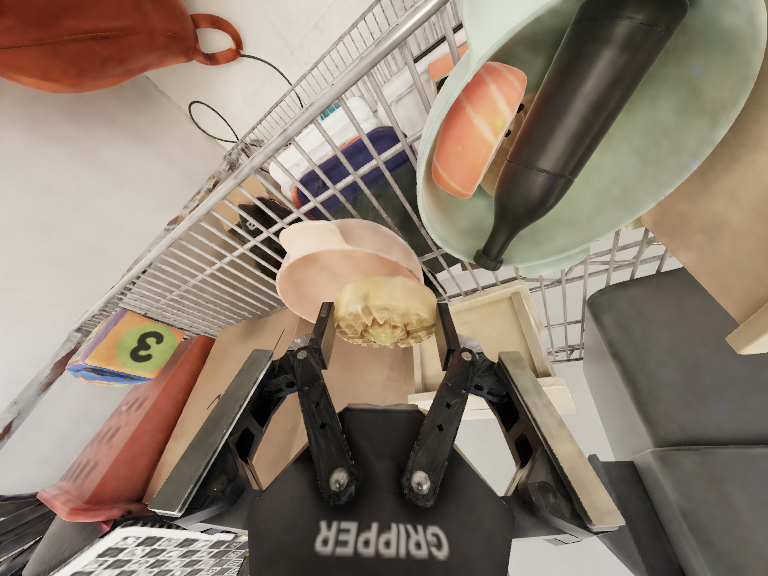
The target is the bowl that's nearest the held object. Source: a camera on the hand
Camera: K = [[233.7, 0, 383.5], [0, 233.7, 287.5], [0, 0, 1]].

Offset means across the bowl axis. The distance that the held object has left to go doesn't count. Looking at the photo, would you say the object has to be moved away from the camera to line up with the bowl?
Yes
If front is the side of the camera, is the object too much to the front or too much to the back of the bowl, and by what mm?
Too much to the front, 17.6 mm.
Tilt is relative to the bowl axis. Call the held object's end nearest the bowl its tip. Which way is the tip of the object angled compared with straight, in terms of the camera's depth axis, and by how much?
Toward the camera, 2°
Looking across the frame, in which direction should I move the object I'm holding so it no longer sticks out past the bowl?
To the left.
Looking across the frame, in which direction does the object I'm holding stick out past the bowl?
To the right.
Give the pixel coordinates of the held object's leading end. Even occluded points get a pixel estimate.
[385, 303]
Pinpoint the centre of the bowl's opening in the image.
[352, 300]
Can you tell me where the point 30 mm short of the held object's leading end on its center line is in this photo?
[384, 342]
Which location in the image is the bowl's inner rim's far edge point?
[353, 331]
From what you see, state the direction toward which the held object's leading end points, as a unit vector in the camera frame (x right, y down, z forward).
[0.03, -0.83, 0.56]
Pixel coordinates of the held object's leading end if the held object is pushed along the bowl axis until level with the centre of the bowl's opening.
[385, 290]
